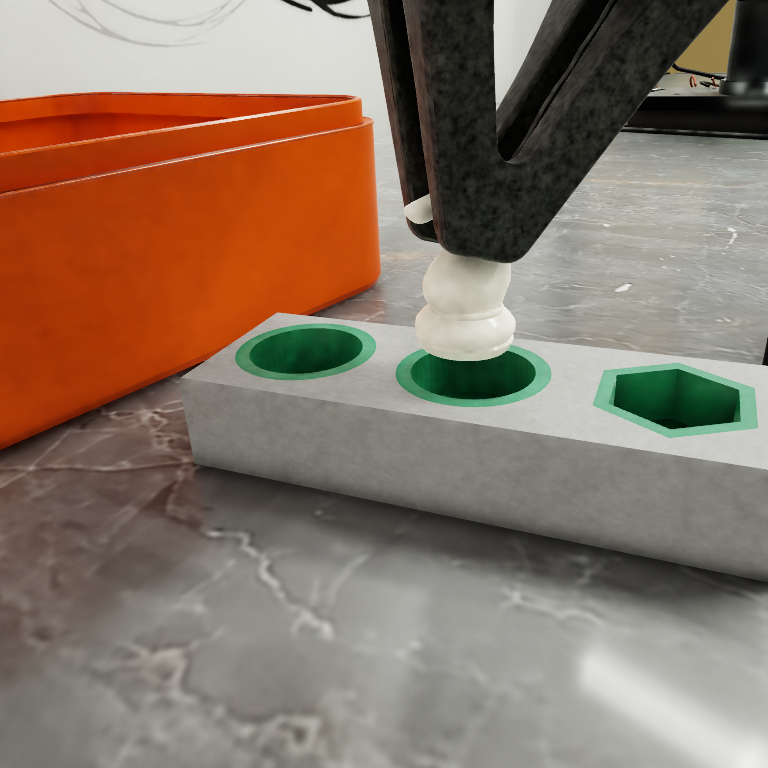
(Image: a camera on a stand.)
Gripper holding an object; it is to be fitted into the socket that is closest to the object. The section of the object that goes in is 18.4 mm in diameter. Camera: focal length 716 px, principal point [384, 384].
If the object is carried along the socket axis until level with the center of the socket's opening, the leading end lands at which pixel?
[464, 370]

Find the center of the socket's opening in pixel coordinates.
[472, 370]

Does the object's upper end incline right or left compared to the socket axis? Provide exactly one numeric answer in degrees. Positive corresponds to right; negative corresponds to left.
2

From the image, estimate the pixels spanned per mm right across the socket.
5.3

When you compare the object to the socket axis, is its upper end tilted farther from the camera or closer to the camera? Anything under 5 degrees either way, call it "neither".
neither

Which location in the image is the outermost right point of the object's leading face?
[512, 345]

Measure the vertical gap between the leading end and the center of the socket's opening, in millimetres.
5.6 mm

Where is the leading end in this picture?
[464, 343]

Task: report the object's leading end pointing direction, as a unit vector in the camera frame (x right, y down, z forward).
[0.01, 0.90, 0.43]

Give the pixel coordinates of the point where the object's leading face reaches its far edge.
[464, 326]

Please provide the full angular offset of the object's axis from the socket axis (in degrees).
2 degrees
